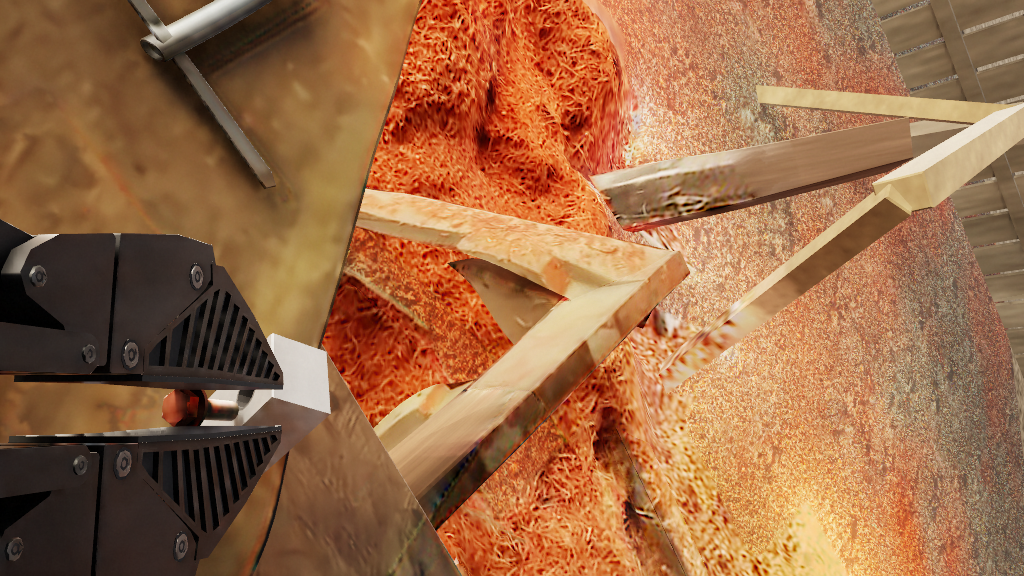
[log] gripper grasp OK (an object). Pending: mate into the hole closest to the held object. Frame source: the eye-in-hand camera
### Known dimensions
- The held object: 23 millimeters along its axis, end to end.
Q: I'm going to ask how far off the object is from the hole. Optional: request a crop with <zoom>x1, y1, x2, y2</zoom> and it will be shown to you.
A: <zoom>110, 350, 270, 510</zoom>
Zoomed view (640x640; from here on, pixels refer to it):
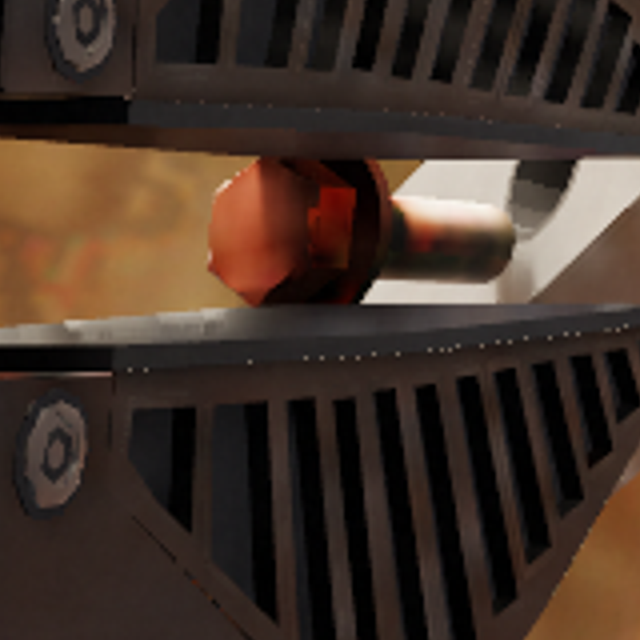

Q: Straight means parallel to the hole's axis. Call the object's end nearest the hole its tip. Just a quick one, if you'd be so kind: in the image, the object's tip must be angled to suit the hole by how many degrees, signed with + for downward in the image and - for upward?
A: +8°

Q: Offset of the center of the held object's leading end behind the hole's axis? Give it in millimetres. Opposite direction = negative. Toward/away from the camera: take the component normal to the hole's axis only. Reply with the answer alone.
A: -1

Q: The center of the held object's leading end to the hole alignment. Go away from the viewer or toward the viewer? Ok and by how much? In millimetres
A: 1 mm away

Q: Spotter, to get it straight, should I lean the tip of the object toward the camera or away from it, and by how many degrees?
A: Toward the camera, 28°

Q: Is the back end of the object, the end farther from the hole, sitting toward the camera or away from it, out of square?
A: Toward the camera

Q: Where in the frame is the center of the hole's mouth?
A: (545, 167)

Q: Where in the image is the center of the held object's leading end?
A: (487, 245)

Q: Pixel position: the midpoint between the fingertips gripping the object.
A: (479, 231)

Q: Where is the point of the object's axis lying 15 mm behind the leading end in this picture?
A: (333, 239)

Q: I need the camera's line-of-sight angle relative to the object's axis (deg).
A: 40

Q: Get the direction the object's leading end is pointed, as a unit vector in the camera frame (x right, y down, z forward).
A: [0.35, 0.17, 0.92]

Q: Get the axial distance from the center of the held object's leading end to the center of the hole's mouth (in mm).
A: 3

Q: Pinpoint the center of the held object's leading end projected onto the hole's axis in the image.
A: (511, 157)

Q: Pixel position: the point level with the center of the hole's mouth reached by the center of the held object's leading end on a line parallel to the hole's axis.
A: (522, 254)

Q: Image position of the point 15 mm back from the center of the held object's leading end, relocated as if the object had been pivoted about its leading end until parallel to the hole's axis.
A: (282, 189)
